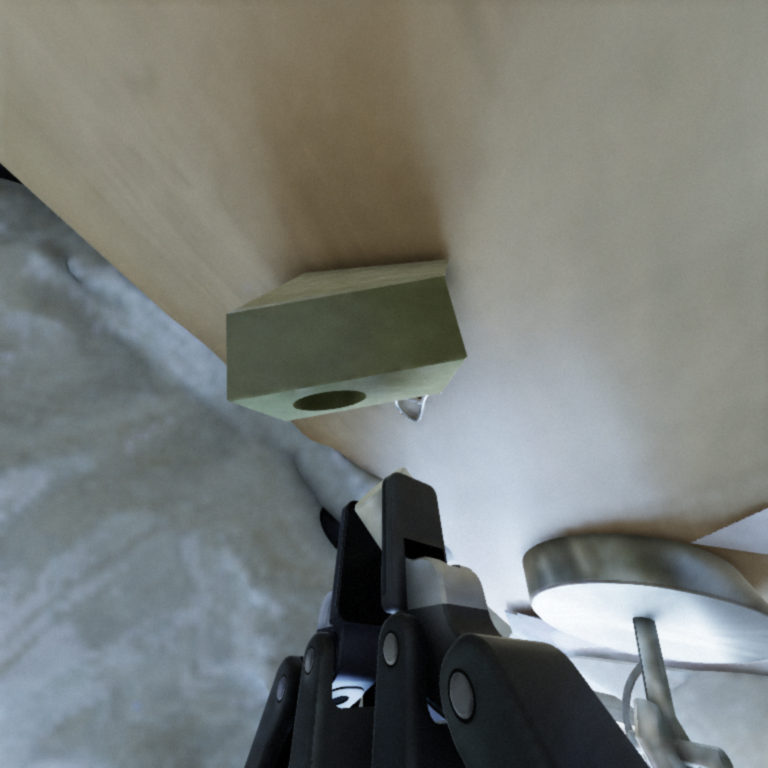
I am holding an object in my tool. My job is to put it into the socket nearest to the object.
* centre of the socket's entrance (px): [330, 401]
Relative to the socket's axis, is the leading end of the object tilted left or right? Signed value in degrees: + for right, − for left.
-27
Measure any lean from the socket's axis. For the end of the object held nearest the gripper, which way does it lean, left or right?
right
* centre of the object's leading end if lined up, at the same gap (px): [342, 493]
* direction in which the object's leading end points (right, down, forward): [-0.60, -0.77, 0.20]
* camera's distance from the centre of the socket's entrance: 11.7 cm
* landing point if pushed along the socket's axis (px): [364, 396]
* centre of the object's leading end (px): [379, 486]
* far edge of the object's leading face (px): [377, 484]
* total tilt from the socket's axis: 27°
